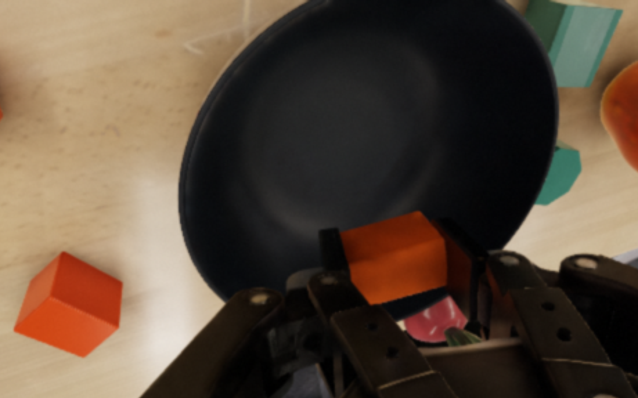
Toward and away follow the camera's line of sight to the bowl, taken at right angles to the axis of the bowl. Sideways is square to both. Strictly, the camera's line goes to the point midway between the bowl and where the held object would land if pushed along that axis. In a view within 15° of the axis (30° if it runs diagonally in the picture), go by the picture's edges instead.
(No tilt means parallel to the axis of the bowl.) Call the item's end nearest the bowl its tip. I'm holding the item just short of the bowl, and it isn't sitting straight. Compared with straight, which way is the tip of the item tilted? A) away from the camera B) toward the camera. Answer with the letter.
A
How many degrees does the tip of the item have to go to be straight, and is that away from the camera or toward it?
20.3°, toward the camera
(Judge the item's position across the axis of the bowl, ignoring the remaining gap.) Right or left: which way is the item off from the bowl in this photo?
It's off to the left.
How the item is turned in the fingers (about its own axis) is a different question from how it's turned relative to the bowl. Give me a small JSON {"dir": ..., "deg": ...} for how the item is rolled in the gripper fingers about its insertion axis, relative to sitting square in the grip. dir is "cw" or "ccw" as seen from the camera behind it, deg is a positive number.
{"dir": "ccw", "deg": 10.8}
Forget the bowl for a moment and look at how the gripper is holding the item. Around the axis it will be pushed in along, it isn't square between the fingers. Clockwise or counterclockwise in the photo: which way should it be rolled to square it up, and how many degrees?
clockwise, 10.8 degrees
